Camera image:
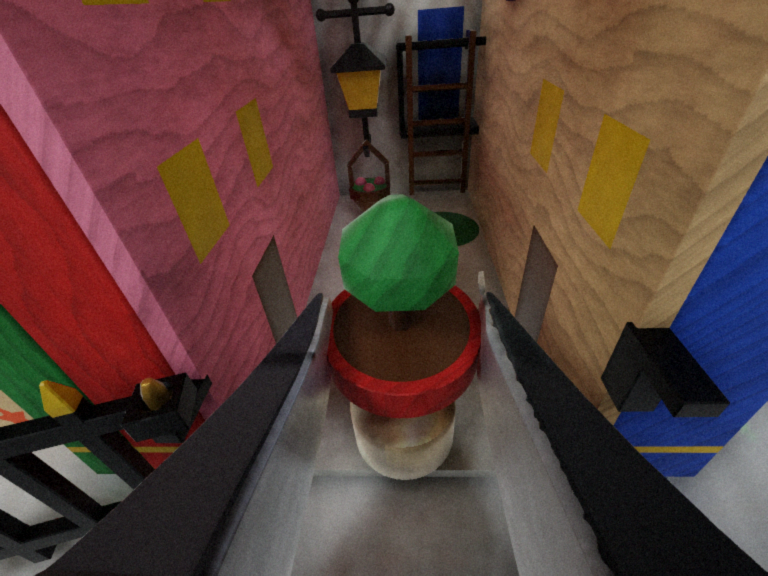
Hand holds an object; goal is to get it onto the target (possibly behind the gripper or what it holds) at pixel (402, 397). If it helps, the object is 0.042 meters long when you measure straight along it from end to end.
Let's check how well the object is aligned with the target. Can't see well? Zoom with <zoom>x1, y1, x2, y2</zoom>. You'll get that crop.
<zoom>220, 100, 610, 490</zoom>
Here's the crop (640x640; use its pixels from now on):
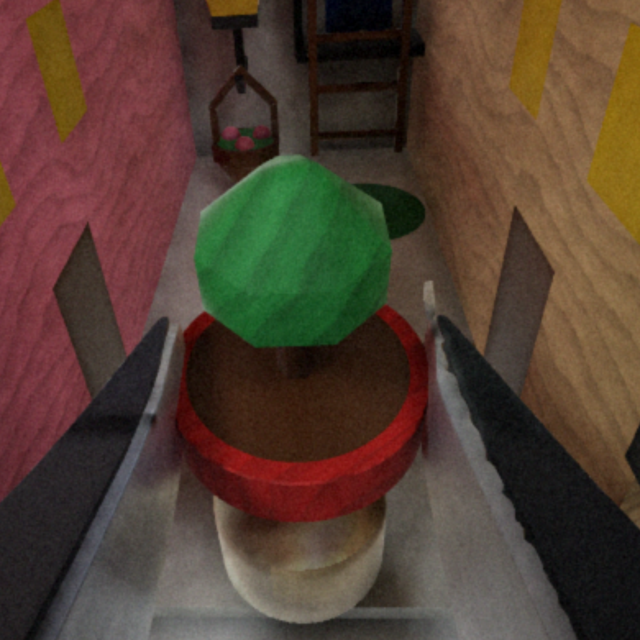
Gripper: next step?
Tilt the object's back end 6 deg away from the camera, pivoting on its lower end. Move the object 1.7 mm towards the camera. Then slide it straight on.
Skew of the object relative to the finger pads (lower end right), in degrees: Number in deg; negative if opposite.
0
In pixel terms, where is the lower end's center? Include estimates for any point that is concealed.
(298, 407)
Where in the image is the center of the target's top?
(298, 488)
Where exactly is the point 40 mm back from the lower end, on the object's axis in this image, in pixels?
(289, 185)
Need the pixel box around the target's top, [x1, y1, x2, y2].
[214, 423, 384, 569]
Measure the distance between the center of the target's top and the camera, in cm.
10.9 cm
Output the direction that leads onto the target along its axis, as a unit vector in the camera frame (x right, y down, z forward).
[0.07, 0.78, 0.62]
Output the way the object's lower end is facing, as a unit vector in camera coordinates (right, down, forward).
[0.06, 0.72, 0.69]
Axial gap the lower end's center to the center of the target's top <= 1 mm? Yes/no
No
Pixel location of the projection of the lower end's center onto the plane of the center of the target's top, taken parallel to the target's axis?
(302, 480)
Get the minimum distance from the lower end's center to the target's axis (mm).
1.8 mm
